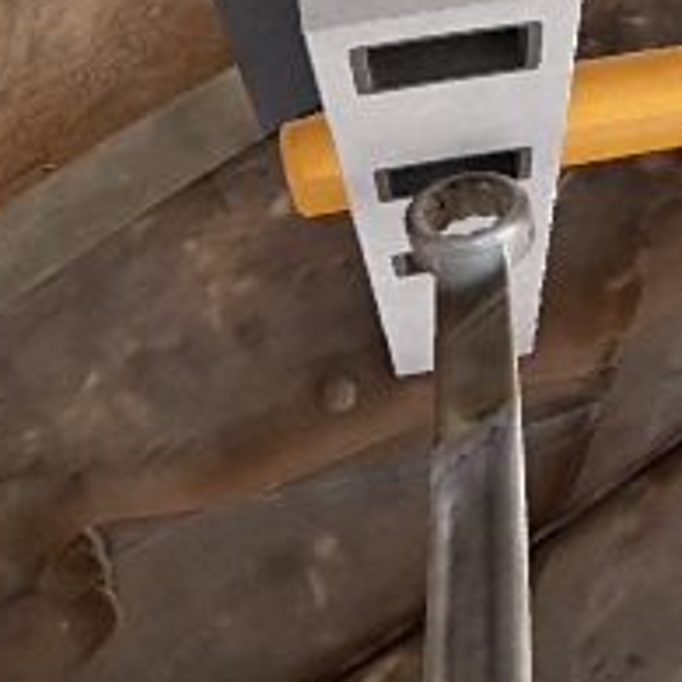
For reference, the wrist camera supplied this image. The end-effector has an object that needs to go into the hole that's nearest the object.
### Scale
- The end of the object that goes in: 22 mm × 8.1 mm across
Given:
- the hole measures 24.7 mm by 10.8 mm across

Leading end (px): (468, 189)
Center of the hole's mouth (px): (454, 174)
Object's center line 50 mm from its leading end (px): (466, 388)
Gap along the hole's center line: 4.5 mm
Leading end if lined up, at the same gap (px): (458, 195)
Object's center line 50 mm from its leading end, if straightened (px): (520, 454)
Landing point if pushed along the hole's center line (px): (463, 168)
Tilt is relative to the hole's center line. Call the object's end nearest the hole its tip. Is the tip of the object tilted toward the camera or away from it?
away
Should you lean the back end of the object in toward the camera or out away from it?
away
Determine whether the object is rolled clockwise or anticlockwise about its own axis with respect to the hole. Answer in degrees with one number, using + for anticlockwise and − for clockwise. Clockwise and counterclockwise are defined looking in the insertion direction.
9
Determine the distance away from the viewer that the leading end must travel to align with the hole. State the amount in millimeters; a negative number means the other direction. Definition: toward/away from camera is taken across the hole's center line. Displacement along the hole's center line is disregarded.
1.5
